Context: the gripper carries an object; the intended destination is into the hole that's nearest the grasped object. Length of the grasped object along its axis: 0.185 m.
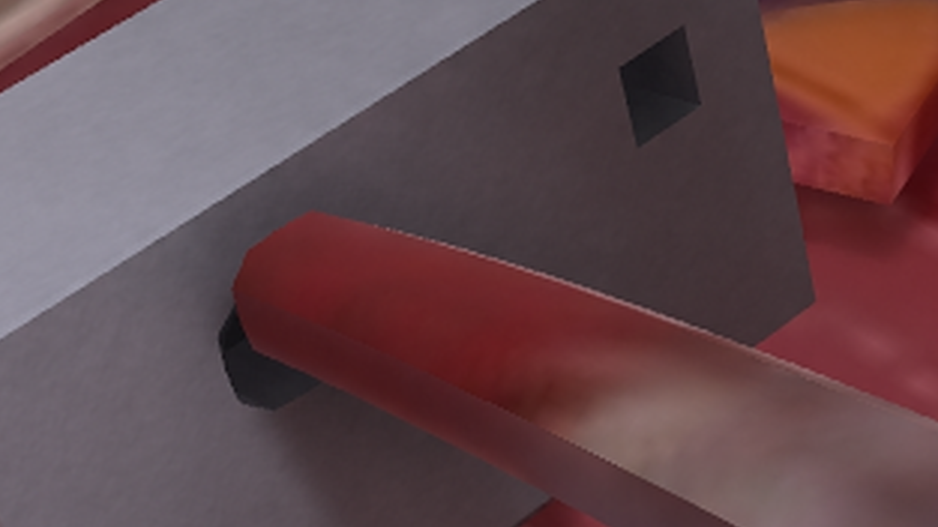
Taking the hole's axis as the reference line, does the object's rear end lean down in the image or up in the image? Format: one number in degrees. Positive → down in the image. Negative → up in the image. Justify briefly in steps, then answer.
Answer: Leading end at (295, 281)
30 mm back along its center line: (620, 420)
If it were straight, that would be at (621, 421)
The difference has a component of 0.3 px up in the image
At about 18.83 px/mm, that's 0.3 / 18.83 = 0.0 mm
Its rear end leans asin(0.0 / 30) = 0° that way
So: 0
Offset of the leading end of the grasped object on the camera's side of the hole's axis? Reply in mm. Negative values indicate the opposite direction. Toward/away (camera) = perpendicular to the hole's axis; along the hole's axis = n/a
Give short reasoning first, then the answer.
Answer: Leading end at (295, 281), hole at (294, 331)
Gap along the axis ≈ 5.7 mm
Pushed straight in, it lands at (245, 259)
Its miss has a component of 73.9 px towards the camera
Scale that way ≈ 11.92 px/mm
Offset = 73.9 / 11.92 = 6.2 mm
So: +6.2
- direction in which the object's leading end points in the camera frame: [-0.58, -0.33, 0.75]
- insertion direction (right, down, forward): [-0.58, -0.33, 0.74]
